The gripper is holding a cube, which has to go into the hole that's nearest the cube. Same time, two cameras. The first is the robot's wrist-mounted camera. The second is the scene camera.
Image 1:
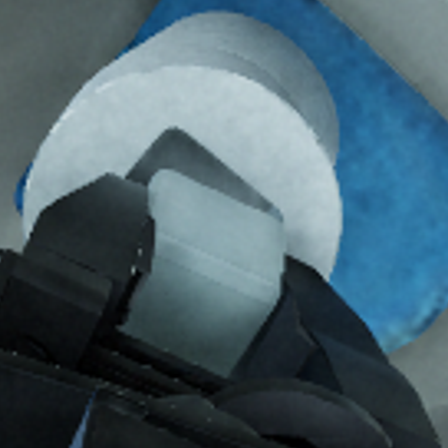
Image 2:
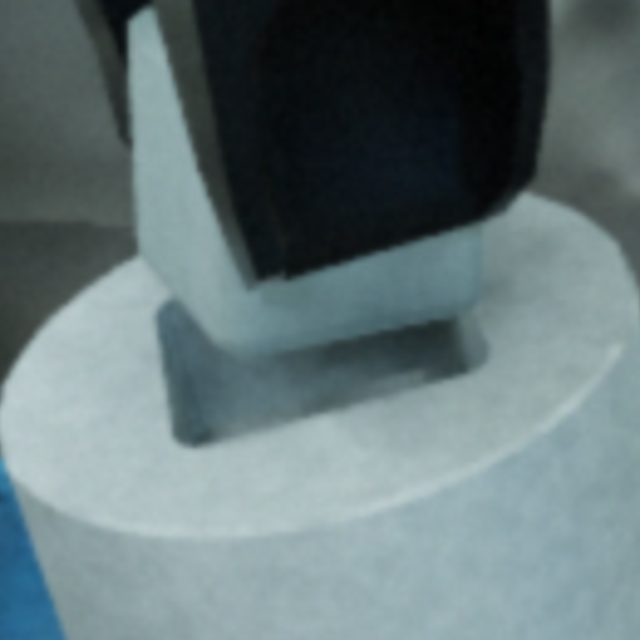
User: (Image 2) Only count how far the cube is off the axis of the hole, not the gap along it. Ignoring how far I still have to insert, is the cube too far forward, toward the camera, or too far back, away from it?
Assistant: It's too far back.
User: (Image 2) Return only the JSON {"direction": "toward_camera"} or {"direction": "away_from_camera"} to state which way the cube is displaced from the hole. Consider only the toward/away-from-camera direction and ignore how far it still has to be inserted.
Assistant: {"direction": "away_from_camera"}
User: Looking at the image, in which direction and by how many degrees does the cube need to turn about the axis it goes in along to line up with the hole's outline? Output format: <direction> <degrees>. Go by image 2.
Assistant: clockwise 15
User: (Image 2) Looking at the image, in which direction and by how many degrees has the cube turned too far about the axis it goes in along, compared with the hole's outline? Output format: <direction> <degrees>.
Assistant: counterclockwise 15
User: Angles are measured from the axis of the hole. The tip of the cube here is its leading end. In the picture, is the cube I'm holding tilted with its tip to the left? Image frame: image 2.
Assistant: Yes
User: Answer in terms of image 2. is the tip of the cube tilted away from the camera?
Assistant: no
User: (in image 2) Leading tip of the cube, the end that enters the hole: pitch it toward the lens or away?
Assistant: Away
